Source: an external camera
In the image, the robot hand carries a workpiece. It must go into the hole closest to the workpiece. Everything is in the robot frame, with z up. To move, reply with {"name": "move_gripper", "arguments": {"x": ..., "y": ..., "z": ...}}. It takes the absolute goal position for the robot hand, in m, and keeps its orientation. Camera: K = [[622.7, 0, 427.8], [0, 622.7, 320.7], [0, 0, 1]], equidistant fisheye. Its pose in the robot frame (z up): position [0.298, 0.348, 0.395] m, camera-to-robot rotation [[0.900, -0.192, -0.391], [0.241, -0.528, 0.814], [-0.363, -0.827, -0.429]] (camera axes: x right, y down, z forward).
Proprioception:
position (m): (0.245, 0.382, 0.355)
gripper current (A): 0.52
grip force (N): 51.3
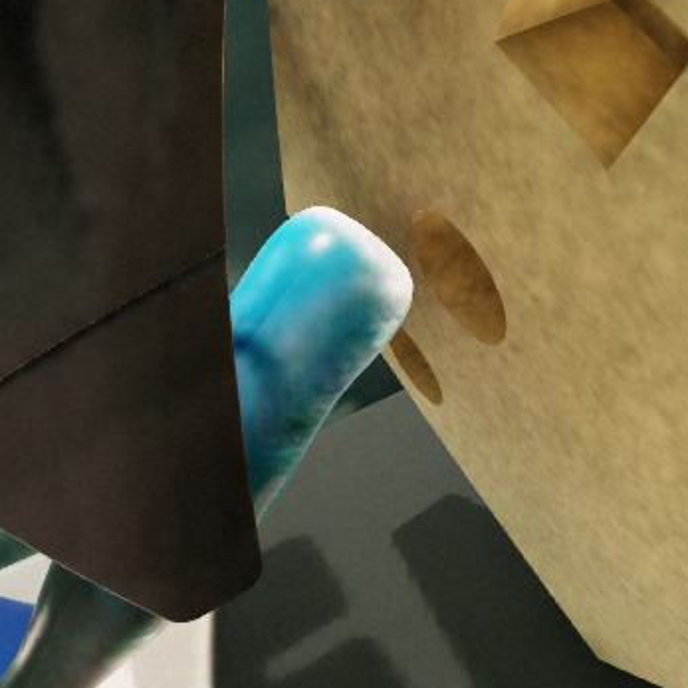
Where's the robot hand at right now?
(0.245, 0.382, 0.355)
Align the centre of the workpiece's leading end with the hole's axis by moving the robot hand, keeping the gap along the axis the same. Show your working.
Now at (0.245, 0.382, 0.355)
Move by (0.002, -0.002, -0.008)
x: 0.245 + 0.002 = 0.247
y: 0.382 - 0.002 = 0.380
z: 0.355 - 0.008 = 0.347
=> {"name": "move_gripper", "arguments": {"x": 0.247, "y": 0.380, "z": 0.347}}
